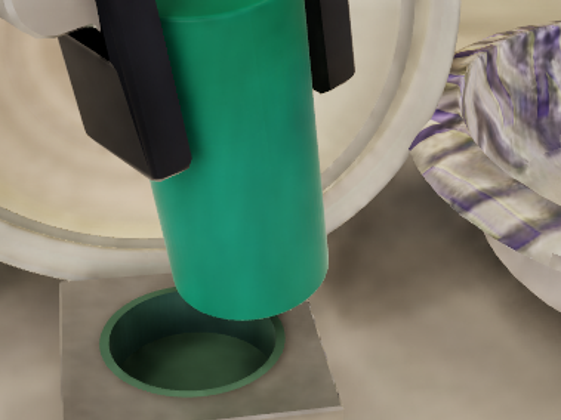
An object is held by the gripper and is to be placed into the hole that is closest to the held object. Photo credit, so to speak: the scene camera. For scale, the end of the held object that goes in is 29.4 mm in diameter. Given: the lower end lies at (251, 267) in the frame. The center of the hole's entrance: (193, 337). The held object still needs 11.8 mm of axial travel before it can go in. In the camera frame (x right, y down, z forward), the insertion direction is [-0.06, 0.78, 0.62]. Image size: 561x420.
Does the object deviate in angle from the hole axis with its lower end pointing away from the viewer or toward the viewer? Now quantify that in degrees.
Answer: away, 7°
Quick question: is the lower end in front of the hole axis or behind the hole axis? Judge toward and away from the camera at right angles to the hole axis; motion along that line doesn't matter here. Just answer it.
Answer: behind
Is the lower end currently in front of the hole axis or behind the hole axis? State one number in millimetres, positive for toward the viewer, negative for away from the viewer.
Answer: -5.8
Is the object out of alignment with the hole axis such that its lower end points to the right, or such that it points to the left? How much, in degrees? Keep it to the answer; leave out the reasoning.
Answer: right, 7°
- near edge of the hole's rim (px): (193, 390)
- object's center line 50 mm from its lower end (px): (211, 25)
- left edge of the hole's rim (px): (108, 340)
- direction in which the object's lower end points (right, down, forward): [0.04, 0.69, 0.73]
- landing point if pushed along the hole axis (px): (252, 317)
